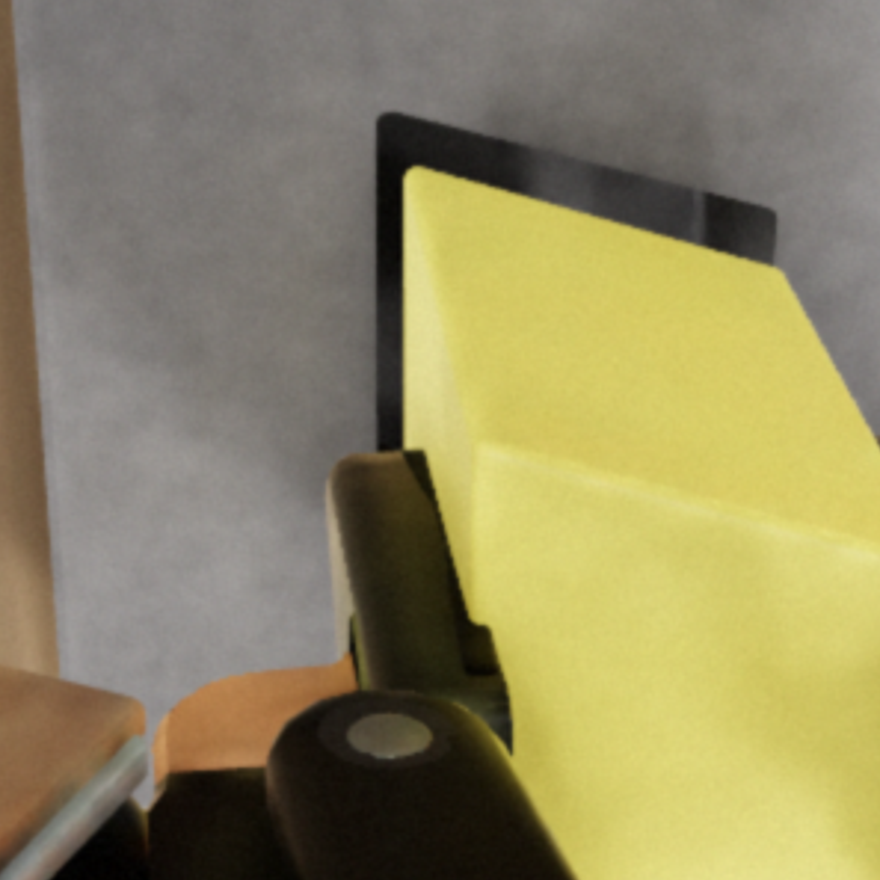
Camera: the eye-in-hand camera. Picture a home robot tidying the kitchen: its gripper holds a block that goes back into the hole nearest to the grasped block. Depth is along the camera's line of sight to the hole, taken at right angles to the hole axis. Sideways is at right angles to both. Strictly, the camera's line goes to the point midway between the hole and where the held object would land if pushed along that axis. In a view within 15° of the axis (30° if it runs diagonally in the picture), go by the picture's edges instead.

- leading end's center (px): [586, 460]
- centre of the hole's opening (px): [570, 408]
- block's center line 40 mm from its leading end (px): [697, 795]
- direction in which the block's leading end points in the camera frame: [0.00, -0.40, 0.91]
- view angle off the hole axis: 32 degrees
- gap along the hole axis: 8.1 mm
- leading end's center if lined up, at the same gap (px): [591, 464]
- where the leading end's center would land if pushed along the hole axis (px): [566, 405]
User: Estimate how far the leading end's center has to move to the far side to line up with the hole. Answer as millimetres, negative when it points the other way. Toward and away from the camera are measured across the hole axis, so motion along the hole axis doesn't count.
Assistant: 0.4
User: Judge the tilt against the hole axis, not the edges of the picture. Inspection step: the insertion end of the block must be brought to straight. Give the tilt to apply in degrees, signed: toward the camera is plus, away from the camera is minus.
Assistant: 3°
